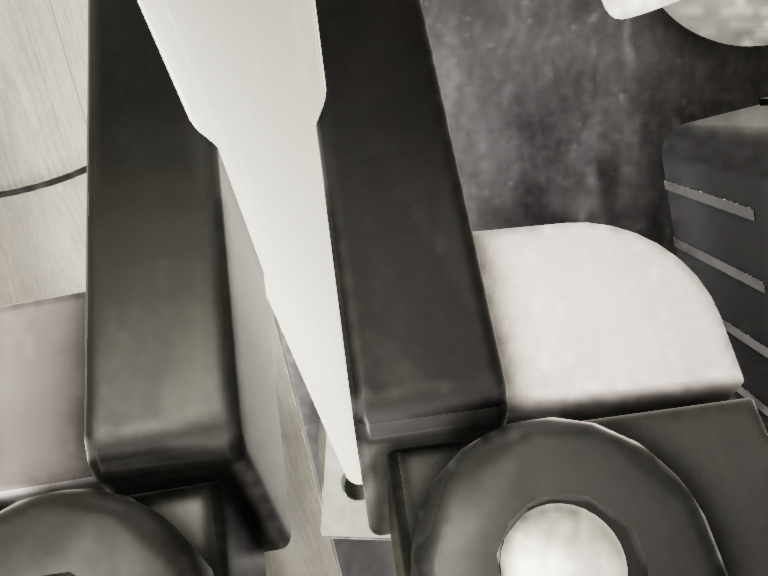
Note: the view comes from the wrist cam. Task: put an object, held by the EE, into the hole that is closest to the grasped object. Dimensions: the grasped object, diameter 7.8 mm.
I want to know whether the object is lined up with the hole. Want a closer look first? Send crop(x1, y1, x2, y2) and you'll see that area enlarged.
crop(320, 420, 420, 520)
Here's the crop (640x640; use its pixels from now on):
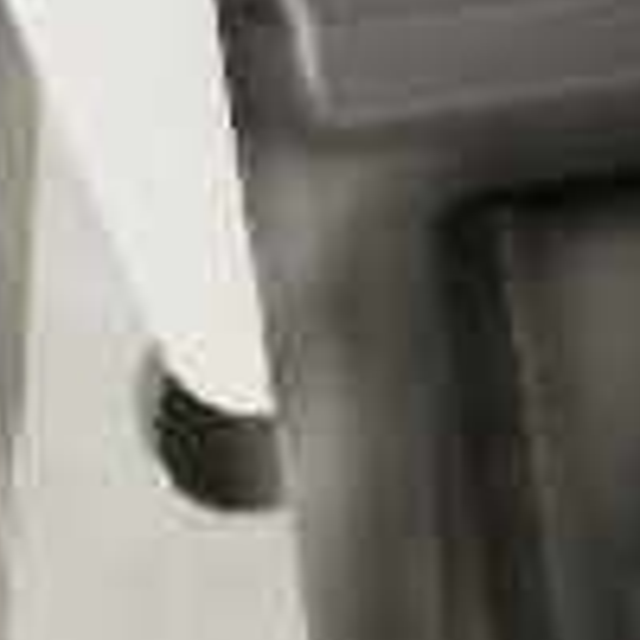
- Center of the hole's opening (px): (245,400)
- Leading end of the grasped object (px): (251,314)
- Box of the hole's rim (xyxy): [134, 288, 356, 514]
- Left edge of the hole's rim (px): (134,400)
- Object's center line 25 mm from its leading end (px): (229,236)
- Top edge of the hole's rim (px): (246,287)
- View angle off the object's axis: 7°
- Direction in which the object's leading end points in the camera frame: [0.00, 0.31, 0.95]
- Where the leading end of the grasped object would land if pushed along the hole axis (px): (269,351)
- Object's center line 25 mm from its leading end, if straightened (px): (217,246)
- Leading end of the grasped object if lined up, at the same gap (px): (225,366)
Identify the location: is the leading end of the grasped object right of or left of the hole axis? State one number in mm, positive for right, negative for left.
1.0
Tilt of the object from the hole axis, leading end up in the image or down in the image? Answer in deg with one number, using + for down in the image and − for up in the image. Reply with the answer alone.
1
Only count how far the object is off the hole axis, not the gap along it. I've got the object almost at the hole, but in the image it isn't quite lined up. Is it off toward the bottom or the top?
top
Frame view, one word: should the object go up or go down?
down
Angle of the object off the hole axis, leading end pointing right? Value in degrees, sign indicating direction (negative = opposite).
-1
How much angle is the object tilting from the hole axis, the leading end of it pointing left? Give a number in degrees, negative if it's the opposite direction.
1
